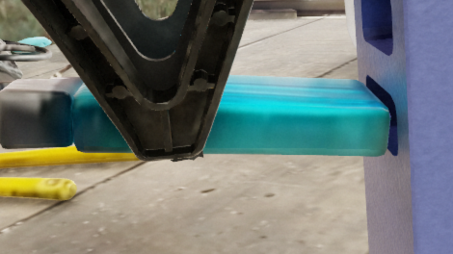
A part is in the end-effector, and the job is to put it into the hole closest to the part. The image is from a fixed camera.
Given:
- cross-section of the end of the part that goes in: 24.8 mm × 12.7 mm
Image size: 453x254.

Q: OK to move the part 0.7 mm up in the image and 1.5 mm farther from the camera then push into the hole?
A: No. Tilt the part's tail end 6° down in the image and 6° farther from the camera, pivoting on its leading end. Roll it 2° counterclockwise, as seen from its tail end. Then make that move, and push it straight in.
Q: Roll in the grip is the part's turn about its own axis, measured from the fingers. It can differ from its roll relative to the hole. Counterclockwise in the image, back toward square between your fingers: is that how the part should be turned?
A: No
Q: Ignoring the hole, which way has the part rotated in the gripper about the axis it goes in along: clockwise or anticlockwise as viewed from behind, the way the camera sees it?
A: anticlockwise
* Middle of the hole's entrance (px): [380, 113]
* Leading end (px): [377, 117]
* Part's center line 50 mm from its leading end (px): [152, 114]
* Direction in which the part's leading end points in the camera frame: [1.00, 0.01, 0.01]
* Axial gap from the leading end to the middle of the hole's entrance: 1.1 mm
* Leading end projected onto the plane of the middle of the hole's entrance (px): [382, 116]
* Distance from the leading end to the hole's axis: 1.7 mm
